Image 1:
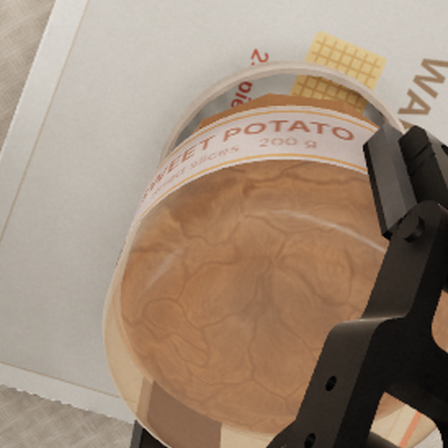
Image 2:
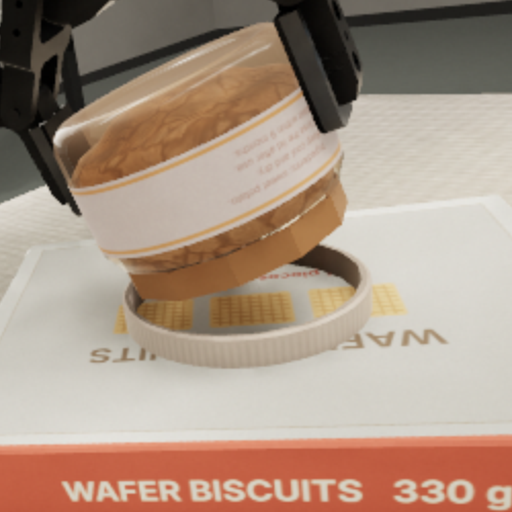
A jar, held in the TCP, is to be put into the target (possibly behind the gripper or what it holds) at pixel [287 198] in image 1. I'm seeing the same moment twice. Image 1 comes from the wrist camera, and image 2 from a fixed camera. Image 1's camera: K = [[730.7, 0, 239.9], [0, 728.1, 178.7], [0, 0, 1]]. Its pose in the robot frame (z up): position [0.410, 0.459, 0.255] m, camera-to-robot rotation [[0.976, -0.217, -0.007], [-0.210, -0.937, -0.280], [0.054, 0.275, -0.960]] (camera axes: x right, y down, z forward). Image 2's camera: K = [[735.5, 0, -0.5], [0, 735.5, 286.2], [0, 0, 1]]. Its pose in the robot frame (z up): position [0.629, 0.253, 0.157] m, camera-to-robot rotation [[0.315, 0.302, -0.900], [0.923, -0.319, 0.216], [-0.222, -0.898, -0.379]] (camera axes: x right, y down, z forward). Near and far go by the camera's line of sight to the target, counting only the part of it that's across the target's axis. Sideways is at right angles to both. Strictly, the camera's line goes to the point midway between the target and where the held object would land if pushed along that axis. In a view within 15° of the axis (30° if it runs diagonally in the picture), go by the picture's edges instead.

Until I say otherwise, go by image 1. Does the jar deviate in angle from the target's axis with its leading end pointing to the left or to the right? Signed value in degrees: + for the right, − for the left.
12
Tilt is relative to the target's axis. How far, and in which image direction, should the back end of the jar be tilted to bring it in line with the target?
12° to the right
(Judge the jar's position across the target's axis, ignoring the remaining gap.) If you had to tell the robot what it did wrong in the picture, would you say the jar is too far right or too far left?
I'd say it's too far left.
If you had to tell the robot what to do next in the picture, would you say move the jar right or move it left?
I'd say move it right.
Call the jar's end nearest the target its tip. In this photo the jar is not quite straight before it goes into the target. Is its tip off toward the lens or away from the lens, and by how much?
Toward the lens, 10°
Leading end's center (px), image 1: (289, 213)
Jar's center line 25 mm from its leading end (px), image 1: (287, 264)
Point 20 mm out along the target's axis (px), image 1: (296, 219)
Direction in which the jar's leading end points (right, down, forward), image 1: [0.09, -0.50, 0.86]
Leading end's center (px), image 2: (234, 244)
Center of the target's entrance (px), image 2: (239, 281)
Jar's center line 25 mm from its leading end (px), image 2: (205, 180)
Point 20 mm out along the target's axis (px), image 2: (233, 229)
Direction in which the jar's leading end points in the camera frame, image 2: [0.46, 0.85, 0.24]
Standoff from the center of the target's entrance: 1.40 cm
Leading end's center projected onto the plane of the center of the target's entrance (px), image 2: (238, 280)
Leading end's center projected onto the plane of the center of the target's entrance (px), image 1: (284, 199)
